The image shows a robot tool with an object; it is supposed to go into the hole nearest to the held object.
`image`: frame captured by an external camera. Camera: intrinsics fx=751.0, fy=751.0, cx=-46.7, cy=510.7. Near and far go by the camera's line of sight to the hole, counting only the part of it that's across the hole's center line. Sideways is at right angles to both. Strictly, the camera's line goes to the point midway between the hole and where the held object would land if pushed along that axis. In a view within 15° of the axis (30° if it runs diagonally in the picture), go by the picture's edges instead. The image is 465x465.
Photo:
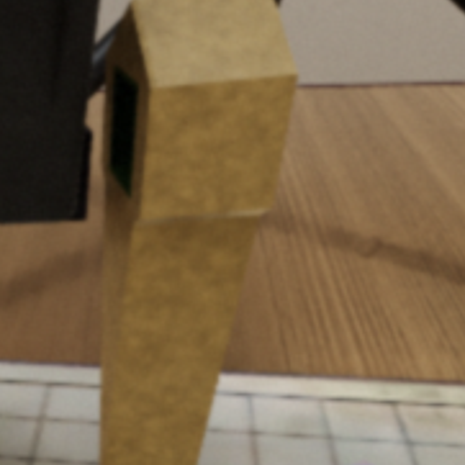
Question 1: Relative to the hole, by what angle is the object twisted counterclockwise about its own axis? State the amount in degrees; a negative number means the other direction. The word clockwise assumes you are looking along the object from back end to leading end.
0

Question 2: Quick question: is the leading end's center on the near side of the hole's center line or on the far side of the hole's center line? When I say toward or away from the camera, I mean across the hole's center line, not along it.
Far side

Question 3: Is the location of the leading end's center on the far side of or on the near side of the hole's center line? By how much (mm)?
3.3 mm to the far side

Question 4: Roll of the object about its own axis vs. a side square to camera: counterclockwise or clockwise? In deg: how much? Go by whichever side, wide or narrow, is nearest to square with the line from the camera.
15 deg clockwise

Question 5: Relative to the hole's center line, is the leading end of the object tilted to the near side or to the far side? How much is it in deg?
0 deg

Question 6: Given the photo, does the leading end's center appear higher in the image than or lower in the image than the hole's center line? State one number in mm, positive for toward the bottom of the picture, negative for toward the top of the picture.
3.5

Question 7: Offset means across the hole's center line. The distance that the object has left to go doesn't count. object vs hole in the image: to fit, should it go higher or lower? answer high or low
high

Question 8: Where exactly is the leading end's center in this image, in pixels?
x=82, y=165

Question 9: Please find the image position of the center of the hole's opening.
x=122, y=130

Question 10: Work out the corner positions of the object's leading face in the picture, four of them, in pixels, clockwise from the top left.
x=78, y=111, x=93, y=132, x=86, y=220, x=73, y=194

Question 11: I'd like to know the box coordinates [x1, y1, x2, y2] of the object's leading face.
[73, 111, 93, 220]

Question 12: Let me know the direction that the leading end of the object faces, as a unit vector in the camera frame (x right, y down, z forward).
[1.00, -0.06, 0.01]

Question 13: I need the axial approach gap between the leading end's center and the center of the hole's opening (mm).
4.4

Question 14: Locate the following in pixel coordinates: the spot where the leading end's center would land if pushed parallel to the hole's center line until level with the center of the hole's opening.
x=116, y=162

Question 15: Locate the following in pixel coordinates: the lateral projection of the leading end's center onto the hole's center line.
x=86, y=134
